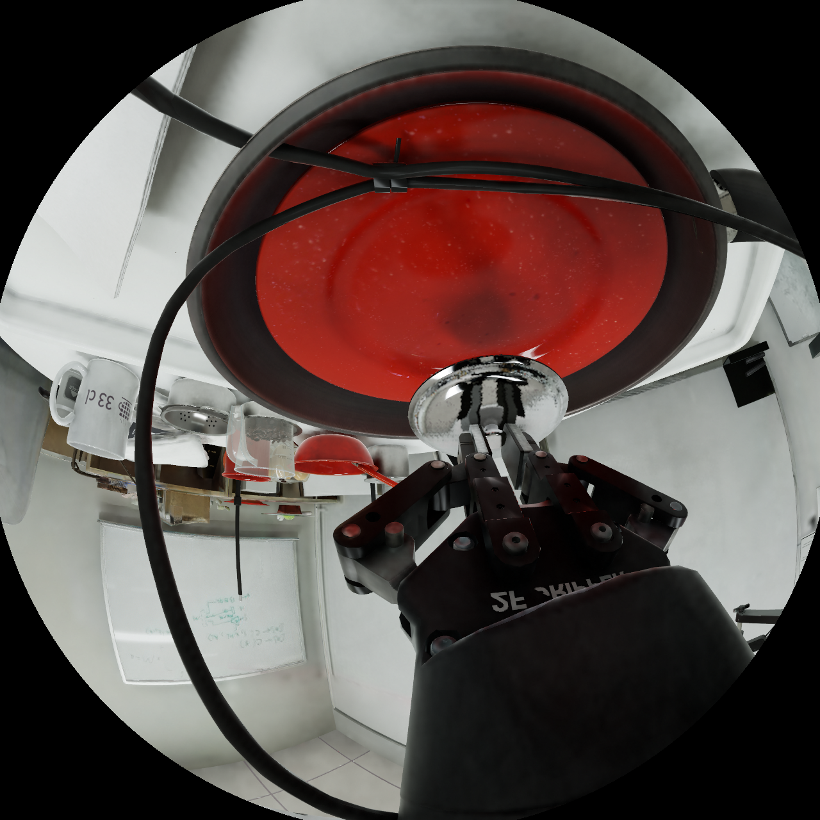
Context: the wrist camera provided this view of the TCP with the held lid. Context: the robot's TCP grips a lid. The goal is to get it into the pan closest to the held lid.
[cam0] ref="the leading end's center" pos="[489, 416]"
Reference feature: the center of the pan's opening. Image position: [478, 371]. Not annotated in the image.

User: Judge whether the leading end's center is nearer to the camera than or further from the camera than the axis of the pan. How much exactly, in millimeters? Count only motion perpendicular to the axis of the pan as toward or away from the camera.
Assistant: Further, 12 mm
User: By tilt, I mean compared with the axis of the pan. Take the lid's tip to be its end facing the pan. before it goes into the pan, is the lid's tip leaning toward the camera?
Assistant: no
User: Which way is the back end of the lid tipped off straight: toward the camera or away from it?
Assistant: The back end is tipped toward the camera.
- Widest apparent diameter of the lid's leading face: 161 px
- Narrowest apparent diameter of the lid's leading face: 101 px
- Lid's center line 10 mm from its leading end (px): [491, 430]
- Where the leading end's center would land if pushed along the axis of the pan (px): [483, 378]
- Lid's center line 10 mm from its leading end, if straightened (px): [491, 432]
